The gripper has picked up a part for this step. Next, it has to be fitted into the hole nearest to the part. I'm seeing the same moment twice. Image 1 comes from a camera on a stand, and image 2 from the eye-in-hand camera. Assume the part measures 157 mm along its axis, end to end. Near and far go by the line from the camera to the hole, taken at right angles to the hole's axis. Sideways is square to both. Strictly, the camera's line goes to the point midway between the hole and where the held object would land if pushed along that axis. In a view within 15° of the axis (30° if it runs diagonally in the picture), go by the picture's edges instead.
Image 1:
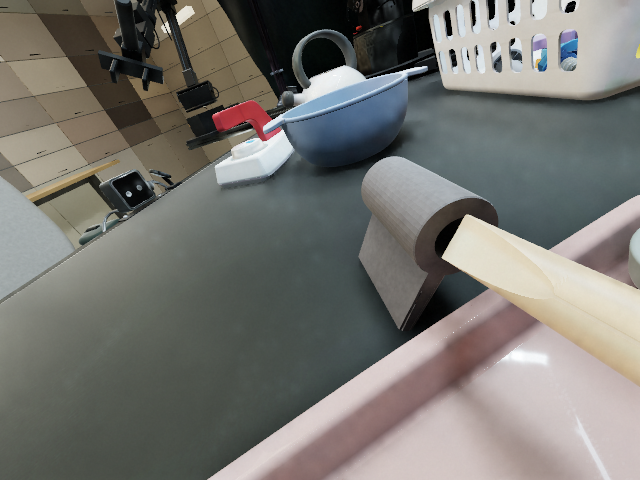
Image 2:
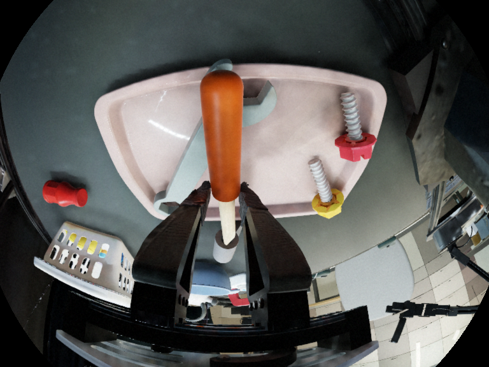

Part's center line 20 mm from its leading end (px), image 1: [533, 279]
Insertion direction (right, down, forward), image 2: [-0.20, 0.68, 0.71]

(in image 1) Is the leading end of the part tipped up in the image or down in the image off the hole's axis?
Down
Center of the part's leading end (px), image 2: [229, 240]
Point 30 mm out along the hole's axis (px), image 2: [231, 224]

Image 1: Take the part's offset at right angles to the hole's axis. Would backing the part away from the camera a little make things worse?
No

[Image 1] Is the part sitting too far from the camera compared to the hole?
No
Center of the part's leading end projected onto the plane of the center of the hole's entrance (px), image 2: [229, 241]
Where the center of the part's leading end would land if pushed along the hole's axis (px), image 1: [448, 231]
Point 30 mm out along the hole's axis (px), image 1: [558, 320]
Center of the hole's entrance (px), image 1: [456, 239]

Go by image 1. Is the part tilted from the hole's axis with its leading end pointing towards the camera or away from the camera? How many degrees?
5 degrees towards
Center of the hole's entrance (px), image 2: [227, 238]
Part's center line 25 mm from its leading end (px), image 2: [228, 228]
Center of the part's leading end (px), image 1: [456, 237]
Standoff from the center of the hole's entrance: 3 mm

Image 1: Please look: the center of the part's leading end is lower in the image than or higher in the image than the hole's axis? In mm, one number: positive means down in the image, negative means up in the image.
0

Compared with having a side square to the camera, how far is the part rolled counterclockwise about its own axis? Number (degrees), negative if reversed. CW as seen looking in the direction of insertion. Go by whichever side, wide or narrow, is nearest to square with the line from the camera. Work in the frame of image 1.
8
